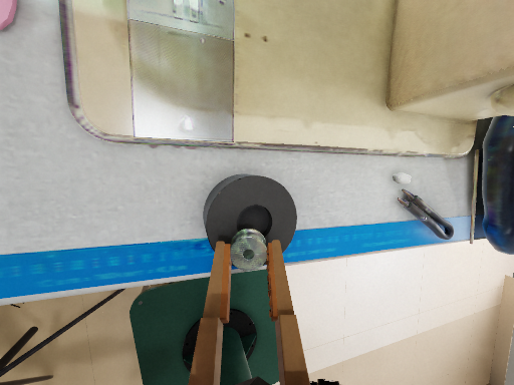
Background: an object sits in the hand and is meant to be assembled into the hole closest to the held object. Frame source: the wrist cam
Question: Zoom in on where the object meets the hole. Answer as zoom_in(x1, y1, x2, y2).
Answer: zoom_in(180, 190, 290, 300)
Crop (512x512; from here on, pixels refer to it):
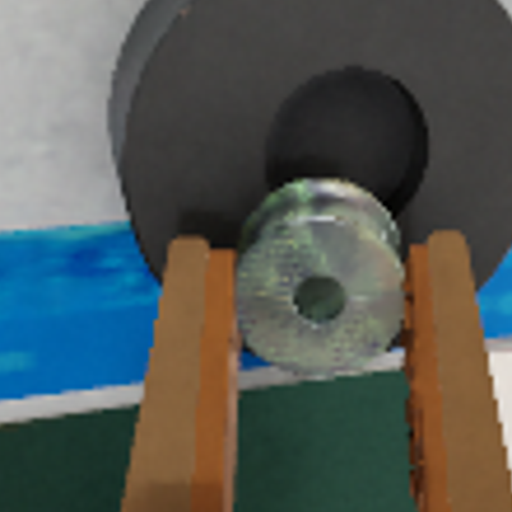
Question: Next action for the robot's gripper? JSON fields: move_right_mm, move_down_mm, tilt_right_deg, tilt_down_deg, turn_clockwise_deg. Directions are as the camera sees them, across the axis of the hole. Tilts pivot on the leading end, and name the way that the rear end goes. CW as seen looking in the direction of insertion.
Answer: {"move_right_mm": 9.3, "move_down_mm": -7.3, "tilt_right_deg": 16, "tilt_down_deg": -7, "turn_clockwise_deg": 0}
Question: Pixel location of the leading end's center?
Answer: (319, 253)
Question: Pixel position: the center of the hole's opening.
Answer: (348, 153)
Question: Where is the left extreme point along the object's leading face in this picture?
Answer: (237, 252)
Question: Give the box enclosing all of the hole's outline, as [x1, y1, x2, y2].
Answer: [263, 67, 429, 238]
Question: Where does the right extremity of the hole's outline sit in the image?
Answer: (429, 146)
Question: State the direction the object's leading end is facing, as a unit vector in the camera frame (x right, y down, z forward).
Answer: [-0.04, -0.25, 0.97]
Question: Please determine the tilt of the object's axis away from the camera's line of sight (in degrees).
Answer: 28°
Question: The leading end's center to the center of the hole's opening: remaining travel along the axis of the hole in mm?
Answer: 17.6 mm
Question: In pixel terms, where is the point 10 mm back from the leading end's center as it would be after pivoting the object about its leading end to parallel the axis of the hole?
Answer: (342, 284)
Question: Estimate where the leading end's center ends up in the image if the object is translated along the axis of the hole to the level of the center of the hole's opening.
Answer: (286, 209)
